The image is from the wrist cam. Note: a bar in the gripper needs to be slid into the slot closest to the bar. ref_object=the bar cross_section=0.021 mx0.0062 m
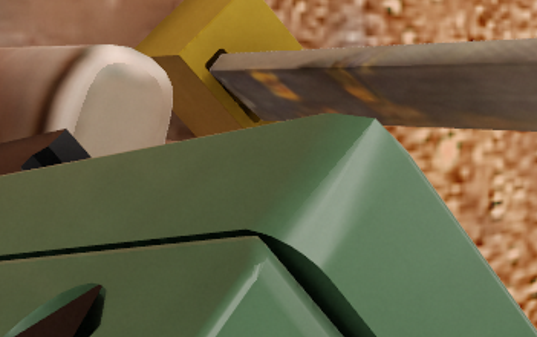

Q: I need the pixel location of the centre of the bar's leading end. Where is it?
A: [244, 87]
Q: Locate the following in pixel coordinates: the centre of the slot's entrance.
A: [238, 86]
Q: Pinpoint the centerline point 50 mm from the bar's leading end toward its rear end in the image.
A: [356, 87]
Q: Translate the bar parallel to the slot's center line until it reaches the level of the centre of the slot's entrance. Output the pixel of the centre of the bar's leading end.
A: [240, 87]
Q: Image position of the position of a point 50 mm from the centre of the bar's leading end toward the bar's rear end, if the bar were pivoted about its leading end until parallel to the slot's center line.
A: [361, 86]
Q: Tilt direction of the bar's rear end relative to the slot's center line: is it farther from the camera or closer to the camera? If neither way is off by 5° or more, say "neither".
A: neither
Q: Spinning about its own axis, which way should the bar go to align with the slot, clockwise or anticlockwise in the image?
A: It should go clockwise.
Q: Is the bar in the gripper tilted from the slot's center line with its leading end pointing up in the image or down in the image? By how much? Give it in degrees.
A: 0°
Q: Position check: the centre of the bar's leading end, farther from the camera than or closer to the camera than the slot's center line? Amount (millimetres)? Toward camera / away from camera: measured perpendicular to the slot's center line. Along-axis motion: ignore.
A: farther, 0.6 mm
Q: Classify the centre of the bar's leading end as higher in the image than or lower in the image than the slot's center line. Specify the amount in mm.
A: lower, 0.4 mm
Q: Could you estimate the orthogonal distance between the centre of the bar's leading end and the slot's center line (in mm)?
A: 0.7 mm
